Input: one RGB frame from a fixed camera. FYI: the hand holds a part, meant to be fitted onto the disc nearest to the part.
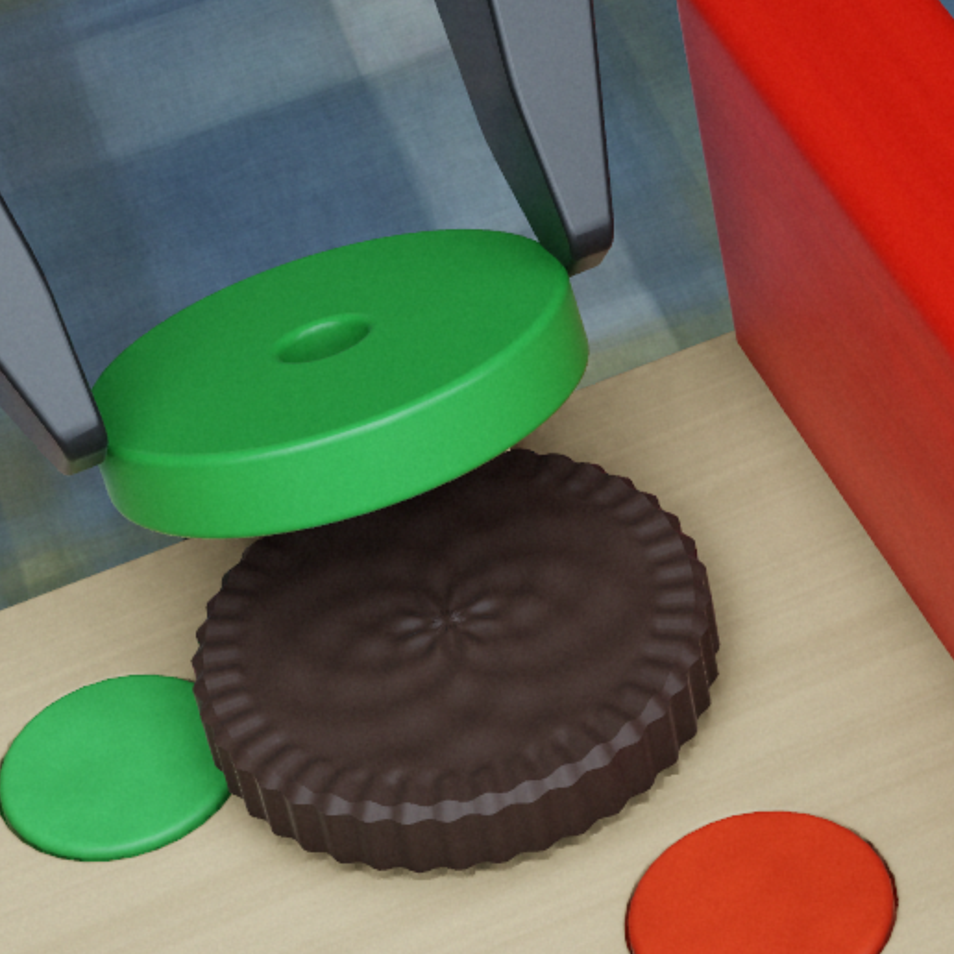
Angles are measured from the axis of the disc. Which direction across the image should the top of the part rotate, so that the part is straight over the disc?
Right
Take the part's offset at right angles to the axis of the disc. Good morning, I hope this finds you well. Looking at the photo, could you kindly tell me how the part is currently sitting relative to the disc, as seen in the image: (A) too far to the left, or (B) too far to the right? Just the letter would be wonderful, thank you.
A
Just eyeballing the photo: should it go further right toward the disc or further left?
It should go further right.
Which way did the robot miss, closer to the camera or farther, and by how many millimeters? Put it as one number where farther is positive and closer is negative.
+9.5 mm
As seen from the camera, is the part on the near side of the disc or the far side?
far
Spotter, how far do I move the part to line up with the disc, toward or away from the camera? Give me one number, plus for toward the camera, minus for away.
+9.5 mm
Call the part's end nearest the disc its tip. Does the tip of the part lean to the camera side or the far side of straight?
It leans to the camera side, by 18°.
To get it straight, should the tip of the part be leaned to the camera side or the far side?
Lean it 18° to the far side.
